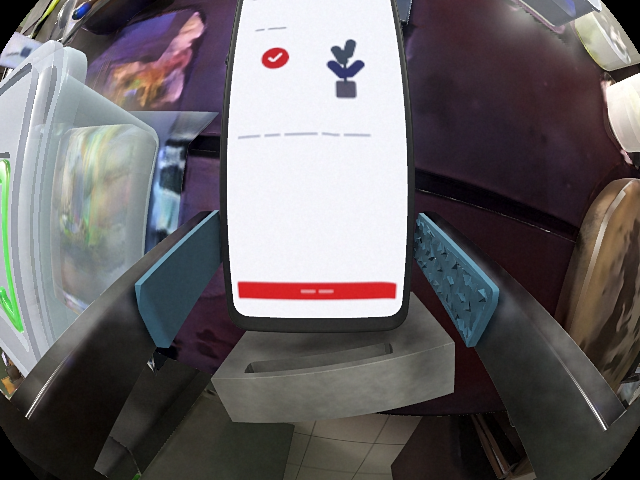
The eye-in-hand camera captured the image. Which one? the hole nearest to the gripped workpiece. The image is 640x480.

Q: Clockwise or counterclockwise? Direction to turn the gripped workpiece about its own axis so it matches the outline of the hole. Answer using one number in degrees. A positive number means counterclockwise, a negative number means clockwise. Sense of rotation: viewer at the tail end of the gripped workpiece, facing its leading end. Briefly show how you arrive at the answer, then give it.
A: Across its leading end, its midline runs from (240, 326) to (395, 327)
Matched to the hole, that would run from (242, 324) to (396, 329)
So it's rolled about 4° counterclockwise
Final answer: -4

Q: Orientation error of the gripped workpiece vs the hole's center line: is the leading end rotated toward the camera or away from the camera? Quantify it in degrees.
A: 4 deg away

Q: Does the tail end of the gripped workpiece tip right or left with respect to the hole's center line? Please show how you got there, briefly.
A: Leading end at (317, 329)
50 mm back along its center line: (316, 207)
If it were straight, that would be at (288, 210)
The difference has a component of 27.6 px right
At about 2.65 px/mm, that's 27.6 / 2.65 = 10.4 mm
Its tail end leans asin(10.4 / 50) = 12° that way, so its leading end points left
Final answer: Right

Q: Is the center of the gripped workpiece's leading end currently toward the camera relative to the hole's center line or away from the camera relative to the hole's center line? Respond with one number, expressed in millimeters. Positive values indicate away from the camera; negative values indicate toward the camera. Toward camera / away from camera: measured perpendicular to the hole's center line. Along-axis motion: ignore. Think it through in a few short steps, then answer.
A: Leading end at (317, 329), hole at (315, 360)
Gap along the axis ≈ 23.3 mm
Pushed straight in, it lands at (329, 373)
Its miss has a component of 15.4 px toward the camera
Scale that way ≈ 1.13 px/mm
Offset = 15.4 / 1.13 = 13.6 mm
Final answer: -13.6

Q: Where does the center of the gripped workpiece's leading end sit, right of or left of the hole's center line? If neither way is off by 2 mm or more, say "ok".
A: Right

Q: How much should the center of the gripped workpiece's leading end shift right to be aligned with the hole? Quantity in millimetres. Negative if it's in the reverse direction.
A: -4.6
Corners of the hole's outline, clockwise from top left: (249, 361), (389, 341), (393, 352), (243, 373)
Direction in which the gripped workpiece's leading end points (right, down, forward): [0.00, 0.99, 0.14]
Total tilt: 13 deg
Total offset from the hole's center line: 14.3 mm
